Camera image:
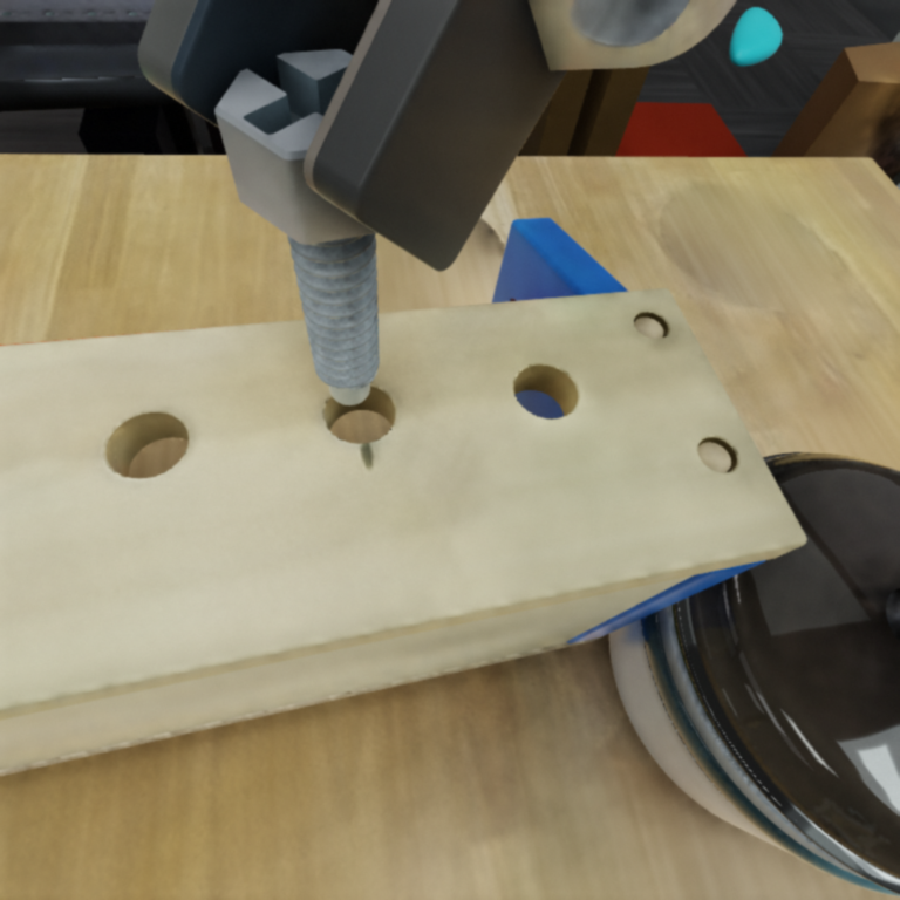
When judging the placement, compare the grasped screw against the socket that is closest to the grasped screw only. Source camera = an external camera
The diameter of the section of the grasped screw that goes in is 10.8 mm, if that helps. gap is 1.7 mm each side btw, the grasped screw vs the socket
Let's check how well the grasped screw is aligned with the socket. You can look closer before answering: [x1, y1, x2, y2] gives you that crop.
[130, 150, 490, 510]
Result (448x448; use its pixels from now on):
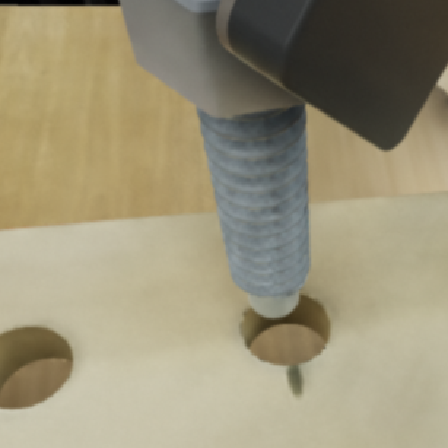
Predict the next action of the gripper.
Move the grasped screw 1.5 mm right and 1.6 mm to the far side. Then slide it straight in.
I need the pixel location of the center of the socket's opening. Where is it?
[286, 326]
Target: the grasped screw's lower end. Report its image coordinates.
[274, 299]
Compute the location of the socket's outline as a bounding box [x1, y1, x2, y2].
[241, 291, 330, 364]
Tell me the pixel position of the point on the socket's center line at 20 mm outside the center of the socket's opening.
[280, 247]
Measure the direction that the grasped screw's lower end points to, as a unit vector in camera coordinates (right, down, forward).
[-0.10, 0.47, 0.88]
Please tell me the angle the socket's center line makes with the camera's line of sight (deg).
33
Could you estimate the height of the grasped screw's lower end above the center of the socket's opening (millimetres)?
10.2
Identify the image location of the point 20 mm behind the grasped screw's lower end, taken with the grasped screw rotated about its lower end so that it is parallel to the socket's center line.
[264, 204]
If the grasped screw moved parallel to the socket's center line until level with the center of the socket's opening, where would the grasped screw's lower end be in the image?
[277, 335]
